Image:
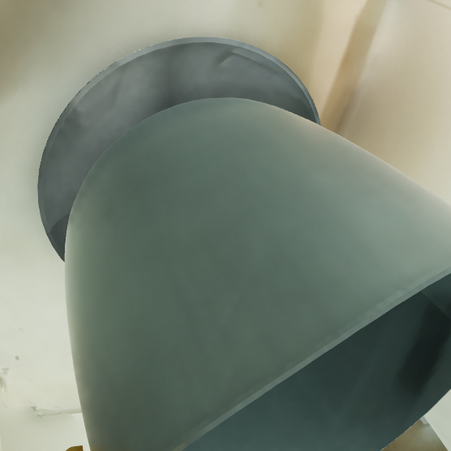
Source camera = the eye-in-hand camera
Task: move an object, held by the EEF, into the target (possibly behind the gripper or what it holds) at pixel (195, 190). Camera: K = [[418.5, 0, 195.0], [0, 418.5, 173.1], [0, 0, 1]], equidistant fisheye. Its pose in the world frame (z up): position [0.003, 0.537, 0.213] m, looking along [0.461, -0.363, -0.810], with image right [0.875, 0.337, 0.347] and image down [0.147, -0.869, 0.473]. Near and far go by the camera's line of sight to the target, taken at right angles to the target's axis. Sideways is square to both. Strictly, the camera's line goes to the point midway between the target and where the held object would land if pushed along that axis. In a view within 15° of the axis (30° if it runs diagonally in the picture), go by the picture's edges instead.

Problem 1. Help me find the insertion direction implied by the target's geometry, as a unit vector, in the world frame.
[0.00, 0.00, -1.00]
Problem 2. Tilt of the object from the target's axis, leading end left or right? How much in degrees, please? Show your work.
Leading end at (201, 223)
50 mm back along its center line: (240, 280)
If it were straight, that would be at (238, 280)
The difference has a component of 1.1 px right
At about 2.04 px/mm, that's 1.1 / 2.04 = 0.5 mm
Its tail end leans asin(0.5 / 50) = 1° that way, so its leading end points left
So: left, 1 degree
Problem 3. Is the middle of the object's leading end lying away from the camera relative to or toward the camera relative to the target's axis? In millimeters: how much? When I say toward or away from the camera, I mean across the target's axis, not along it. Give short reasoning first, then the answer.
Leading end at (201, 223), target at (195, 190)
Gap along the axis ≈ 11.8 mm
Pushed straight in, it lands at (194, 212)
Its miss has a component of 17.9 px away from the camera
Scale that way ≈ 1.32 px/mm
Offset = 17.9 / 1.32 = 13.6 mm
So: away, 13.6 mm
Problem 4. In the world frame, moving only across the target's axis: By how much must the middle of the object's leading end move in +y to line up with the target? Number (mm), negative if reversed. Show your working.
Move right ≈ 7.6 mm, along [0.67, 0.75, 0.00]
Move away from the camera ≈ -13.6 mm, along [0.75, -0.67, 0.00]
y: 7.6 × 0.75 + -13.6 × -0.67 = 14.8 mm
So: 14.8
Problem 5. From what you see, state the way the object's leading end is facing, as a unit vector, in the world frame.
[-0.02, 0.00, -1.00]
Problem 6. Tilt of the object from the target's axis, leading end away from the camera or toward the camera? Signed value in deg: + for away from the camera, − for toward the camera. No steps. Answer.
-1
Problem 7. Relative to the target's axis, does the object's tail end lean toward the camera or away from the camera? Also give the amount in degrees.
away, 1 degree
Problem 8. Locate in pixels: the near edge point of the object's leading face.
(134, 124)
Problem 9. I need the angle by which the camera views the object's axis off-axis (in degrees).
43 degrees
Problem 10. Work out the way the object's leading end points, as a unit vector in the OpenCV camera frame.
[-0.36, -0.48, 0.80]
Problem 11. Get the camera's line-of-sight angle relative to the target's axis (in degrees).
38 degrees
